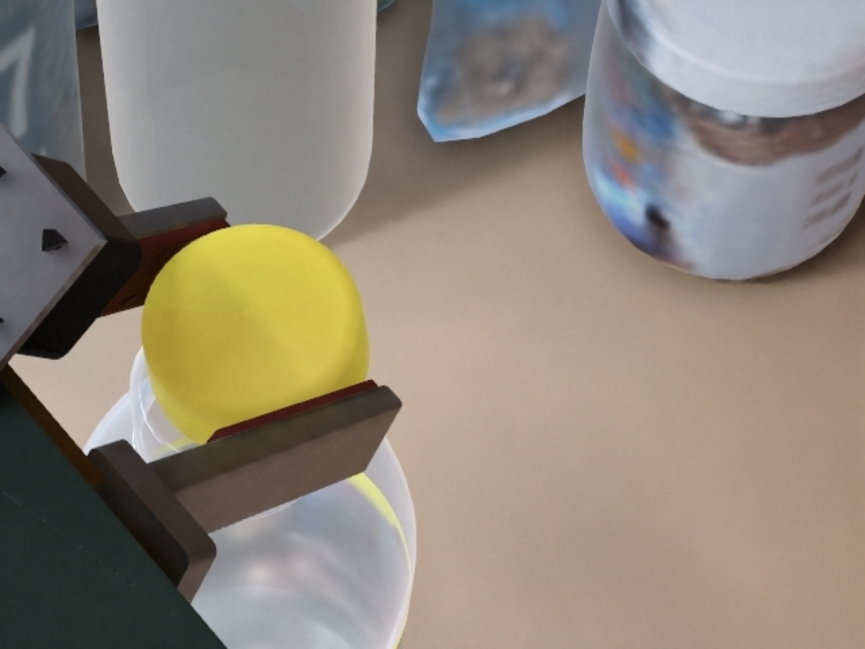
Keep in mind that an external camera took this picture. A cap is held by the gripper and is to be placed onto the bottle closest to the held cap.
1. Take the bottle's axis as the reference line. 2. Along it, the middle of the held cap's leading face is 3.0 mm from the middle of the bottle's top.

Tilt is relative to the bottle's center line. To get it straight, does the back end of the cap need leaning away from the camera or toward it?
Away from the camera
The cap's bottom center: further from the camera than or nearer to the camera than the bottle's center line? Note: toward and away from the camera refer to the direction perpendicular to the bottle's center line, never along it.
further
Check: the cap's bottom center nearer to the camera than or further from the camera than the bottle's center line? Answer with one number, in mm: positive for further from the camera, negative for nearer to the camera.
3.4
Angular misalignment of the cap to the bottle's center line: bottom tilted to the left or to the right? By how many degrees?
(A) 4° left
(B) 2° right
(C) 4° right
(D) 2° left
C
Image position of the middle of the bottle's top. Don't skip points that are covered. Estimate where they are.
[231, 385]
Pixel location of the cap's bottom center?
[259, 359]
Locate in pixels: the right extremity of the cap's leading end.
[369, 350]
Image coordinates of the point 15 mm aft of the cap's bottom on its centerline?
[251, 321]
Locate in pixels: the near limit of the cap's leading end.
[264, 459]
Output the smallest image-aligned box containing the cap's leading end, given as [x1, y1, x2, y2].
[149, 262, 369, 459]
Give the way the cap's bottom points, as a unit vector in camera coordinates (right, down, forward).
[0.04, 0.46, 0.89]
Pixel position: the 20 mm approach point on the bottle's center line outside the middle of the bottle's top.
[228, 329]
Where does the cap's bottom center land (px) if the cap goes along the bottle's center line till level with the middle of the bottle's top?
[259, 367]
